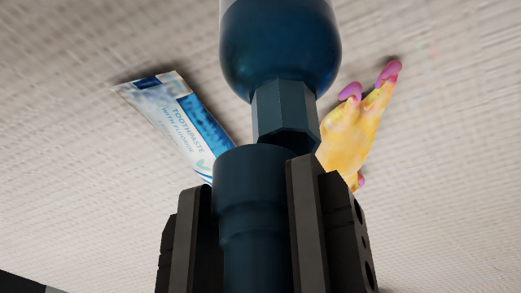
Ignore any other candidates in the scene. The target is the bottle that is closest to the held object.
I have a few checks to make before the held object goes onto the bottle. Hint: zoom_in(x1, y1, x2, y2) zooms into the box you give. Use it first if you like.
zoom_in(90, 10, 360, 280)
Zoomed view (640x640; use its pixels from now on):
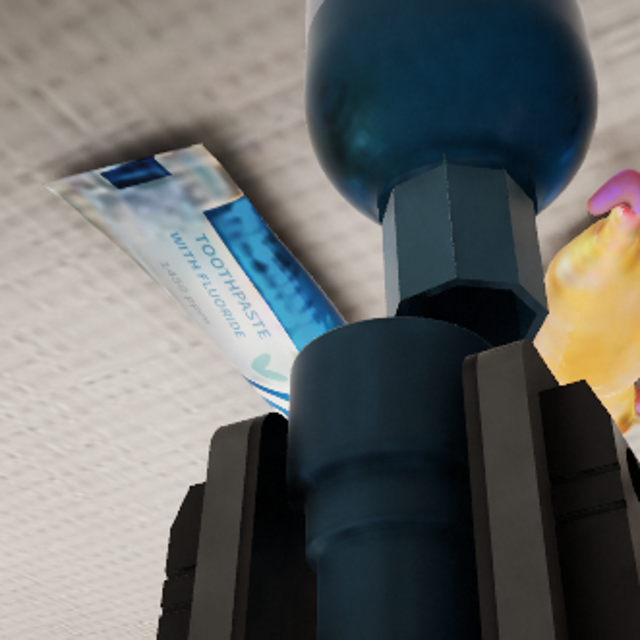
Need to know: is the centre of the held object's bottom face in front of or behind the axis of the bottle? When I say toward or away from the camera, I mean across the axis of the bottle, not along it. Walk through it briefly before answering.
Leading end at [396, 369], bottle at [467, 324]
Gap along the axis ≈ 3.8 mm
Pushed straight on, it lands at [395, 342]
Its miss has a component of 13.3 px away from the viewer
Scale that way ≈ 4.6 px/mm
Offset = 13.3 / 4.6 = 2.9 mm
Final answer: behind
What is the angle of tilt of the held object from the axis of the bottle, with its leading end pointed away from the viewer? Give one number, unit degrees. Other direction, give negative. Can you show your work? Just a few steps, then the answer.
Leading end at [396, 369]
30 mm back along its center line: [412, 616]
If it were straight, that would be at [406, 617]
The difference has a component of 0.8 px toward the viewer
At about 3.32 px/mm, that's 0.8 / 3.32 = 0.2 mm
Its tail end leans asin(0.2 / 30) = 0° that way
Final answer: 0
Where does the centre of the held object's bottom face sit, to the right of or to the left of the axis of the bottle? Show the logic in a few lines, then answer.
Leading end at [396, 369], bottle at [467, 324]
Gap along the axis ≈ 3.8 mm
Pushed straight on, it lands at [395, 342]
Its miss has a component of 72.8 px to the left
Scale that way ≈ 8.47 px/mm
Offset = 72.8 / 8.47 = 8.6 mm
Final answer: left
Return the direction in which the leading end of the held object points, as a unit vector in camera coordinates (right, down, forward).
[-0.06, -0.83, 0.56]
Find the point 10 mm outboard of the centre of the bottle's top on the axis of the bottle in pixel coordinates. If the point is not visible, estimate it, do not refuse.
[473, 398]
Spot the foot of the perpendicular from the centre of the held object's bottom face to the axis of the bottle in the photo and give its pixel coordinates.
[469, 352]
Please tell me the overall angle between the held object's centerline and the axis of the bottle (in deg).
1°
